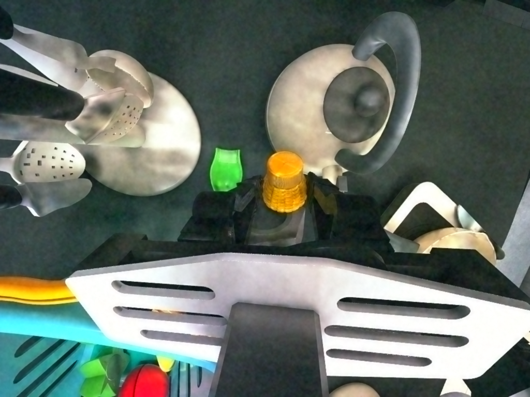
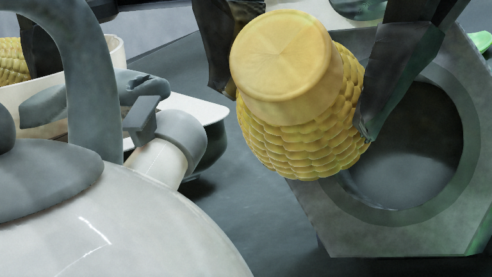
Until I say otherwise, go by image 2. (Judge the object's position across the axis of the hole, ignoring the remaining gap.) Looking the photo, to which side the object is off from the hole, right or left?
Left

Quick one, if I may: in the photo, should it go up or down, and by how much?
Down, 4.6 mm

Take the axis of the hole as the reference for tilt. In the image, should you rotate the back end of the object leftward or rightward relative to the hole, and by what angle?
Leftward, 4°

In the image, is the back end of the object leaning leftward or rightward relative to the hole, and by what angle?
Rightward, 4°

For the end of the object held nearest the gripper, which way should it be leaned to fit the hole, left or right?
left

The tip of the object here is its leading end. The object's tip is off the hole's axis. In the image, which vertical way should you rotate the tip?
Up

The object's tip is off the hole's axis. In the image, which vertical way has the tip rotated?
Down

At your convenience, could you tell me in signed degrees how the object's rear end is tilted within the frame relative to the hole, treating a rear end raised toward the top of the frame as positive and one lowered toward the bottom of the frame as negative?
+18°
